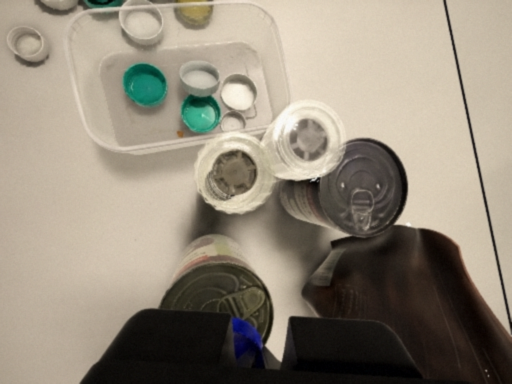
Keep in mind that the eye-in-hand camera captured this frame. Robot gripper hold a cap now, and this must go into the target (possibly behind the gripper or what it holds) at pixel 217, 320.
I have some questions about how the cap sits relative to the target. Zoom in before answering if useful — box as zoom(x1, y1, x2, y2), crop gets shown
zoom(120, 114, 390, 384)
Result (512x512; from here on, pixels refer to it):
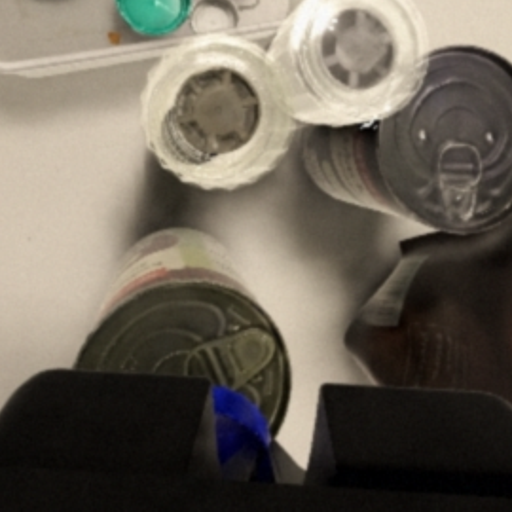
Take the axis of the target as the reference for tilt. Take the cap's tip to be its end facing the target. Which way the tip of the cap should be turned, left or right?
It should be turned to the left.
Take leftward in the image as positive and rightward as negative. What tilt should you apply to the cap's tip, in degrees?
14.4°
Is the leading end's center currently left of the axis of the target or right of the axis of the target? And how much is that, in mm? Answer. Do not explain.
5.8 mm right
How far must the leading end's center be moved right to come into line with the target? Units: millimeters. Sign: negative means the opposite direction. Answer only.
-5.8
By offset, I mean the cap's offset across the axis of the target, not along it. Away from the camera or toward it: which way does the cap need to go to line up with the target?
toward
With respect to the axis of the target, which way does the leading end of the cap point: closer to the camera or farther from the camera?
closer
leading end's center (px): (208, 436)
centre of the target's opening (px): (184, 391)
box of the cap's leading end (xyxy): [147, 382, 270, 488]
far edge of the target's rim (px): (197, 498)
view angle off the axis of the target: 28.2°
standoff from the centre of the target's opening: 9.9 mm
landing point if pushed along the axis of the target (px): (205, 418)
